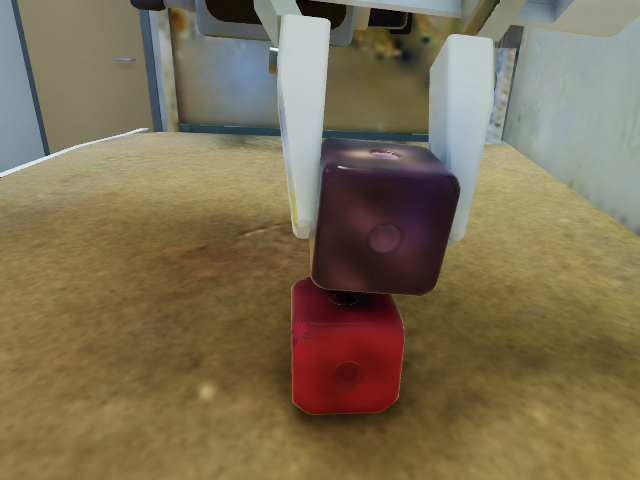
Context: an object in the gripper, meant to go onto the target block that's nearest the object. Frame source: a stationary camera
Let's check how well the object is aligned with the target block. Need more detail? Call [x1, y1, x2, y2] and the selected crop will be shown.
[280, 110, 560, 390]
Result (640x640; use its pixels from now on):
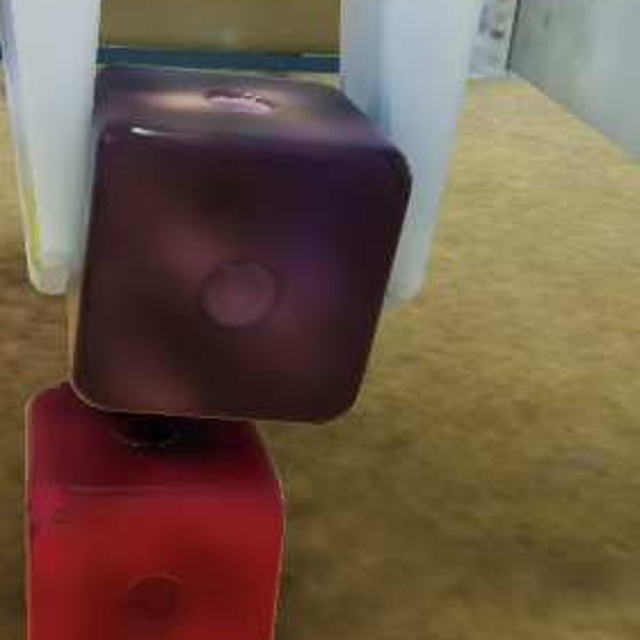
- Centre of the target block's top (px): (146, 427)
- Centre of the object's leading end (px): (196, 356)
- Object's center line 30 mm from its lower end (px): (232, 146)
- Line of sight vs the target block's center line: 60°
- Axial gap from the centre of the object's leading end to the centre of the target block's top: 9.2 mm
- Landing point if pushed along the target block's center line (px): (192, 416)
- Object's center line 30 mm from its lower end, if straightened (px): (209, 141)
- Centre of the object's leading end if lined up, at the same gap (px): (148, 367)

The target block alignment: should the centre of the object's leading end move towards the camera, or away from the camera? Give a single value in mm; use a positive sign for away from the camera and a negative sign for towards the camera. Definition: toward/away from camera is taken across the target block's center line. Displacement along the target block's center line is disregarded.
-4.1

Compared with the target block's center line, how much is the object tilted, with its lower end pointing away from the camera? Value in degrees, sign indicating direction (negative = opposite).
2

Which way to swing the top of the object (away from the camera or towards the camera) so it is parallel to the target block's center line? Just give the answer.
Away

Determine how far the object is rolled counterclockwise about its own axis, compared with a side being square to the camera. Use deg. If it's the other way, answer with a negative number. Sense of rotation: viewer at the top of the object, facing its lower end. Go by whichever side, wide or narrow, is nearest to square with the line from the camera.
12

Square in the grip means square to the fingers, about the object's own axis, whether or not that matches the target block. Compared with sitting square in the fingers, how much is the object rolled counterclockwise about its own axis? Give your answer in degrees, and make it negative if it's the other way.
1

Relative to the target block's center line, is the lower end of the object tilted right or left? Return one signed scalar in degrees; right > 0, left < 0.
-5
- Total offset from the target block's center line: 7.5 mm
